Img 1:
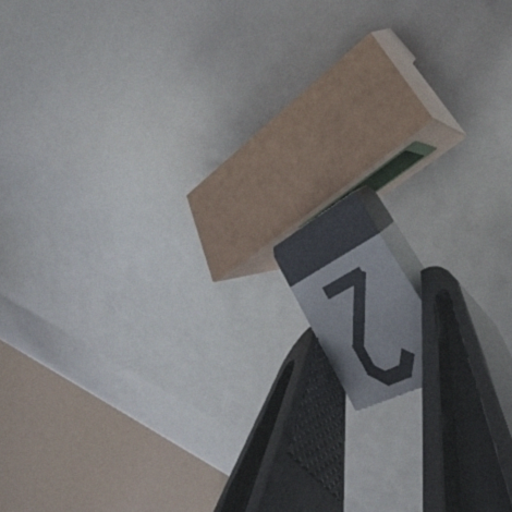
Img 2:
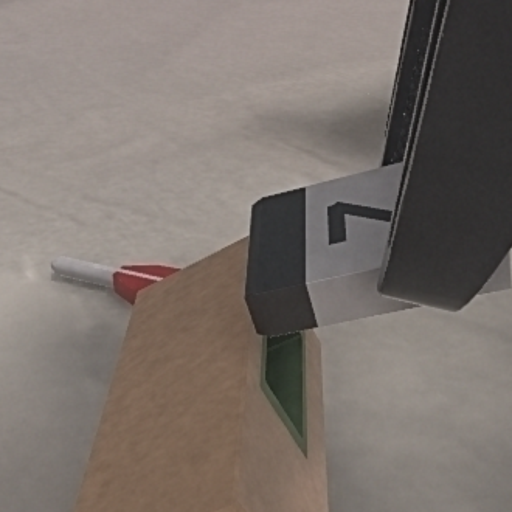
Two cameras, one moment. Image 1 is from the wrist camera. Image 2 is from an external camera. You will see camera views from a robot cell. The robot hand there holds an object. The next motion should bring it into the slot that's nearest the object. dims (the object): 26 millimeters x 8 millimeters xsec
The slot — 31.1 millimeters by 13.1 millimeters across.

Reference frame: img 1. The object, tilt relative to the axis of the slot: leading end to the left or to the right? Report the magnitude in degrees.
4° left
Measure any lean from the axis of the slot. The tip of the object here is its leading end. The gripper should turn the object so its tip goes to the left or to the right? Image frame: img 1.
So the tip goes to the right.
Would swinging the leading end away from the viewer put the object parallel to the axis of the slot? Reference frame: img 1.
yes
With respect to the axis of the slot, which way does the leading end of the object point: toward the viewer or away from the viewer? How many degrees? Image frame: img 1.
13° toward
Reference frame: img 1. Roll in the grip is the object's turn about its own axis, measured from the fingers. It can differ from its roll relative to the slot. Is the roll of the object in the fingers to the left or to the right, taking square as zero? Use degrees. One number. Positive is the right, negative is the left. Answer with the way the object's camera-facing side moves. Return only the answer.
-6
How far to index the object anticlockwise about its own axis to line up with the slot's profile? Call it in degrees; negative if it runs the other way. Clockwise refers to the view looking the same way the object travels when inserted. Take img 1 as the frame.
-6
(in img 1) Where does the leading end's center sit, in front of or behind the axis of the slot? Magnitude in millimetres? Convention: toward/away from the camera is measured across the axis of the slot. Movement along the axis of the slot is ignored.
15.3 mm in front
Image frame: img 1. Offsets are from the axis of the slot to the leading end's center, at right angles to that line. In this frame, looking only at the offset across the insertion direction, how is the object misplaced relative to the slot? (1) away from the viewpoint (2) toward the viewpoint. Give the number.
2
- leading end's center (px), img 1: (318, 216)
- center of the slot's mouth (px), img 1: (367, 188)
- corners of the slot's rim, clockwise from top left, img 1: (309, 220), (405, 150), (425, 155), (336, 219)
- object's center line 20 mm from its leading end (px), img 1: (370, 305)
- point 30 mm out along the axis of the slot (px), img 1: (434, 306)
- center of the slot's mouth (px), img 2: (285, 355)
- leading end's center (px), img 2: (253, 266)
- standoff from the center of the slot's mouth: 4.6 mm
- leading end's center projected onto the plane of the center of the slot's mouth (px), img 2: (227, 279)
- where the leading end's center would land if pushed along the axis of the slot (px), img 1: (309, 198)
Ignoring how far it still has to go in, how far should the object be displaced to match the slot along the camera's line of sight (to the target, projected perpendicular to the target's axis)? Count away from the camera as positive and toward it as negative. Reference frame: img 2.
+13.6 mm
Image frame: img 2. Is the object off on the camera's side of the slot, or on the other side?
the camera's side
